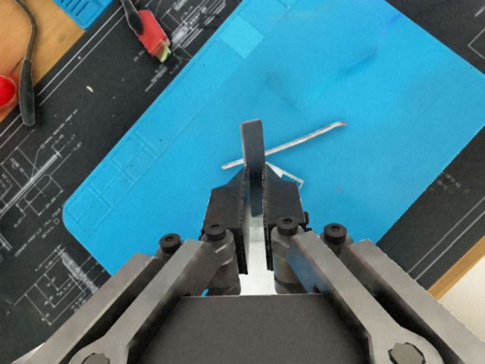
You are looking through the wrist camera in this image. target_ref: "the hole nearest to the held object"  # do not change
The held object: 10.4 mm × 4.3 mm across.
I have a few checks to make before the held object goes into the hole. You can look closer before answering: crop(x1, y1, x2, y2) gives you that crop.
crop(210, 150, 330, 270)
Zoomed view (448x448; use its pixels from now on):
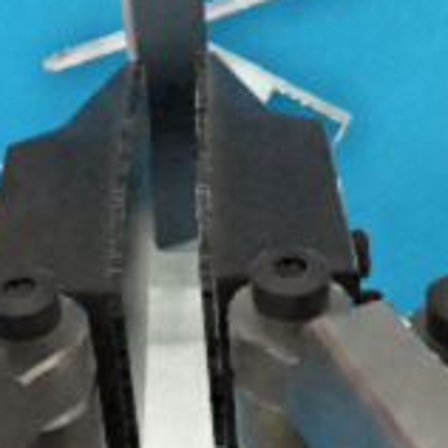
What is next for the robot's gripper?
Swing the held object's back end 3° to the right, pivoting on its leading end. Roll it 26° clockwise, as seen from its back end. Shift the held object 2.6 mm to the left and 4.9 mm nearer to the camera. Then guide it straight in.
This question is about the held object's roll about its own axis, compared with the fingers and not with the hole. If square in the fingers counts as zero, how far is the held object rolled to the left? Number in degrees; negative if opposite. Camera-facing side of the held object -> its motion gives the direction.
-23
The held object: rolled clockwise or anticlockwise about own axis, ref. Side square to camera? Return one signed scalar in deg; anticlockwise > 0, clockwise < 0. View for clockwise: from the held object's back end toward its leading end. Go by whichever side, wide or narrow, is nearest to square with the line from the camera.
+20
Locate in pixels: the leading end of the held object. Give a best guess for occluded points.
[185, 235]
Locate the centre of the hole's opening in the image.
[168, 269]
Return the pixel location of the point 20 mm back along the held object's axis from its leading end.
[172, 107]
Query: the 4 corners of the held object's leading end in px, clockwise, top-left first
[145, 238], [213, 219], [225, 232], [157, 252]
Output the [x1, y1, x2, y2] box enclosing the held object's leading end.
[145, 219, 225, 252]
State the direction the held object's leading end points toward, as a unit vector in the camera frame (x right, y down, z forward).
[0.11, 0.90, 0.43]
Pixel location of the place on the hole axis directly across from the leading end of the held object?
[167, 254]
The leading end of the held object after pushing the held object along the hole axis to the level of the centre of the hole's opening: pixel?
[186, 250]
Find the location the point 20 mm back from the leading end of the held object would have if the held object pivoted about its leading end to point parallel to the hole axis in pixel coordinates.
[181, 106]
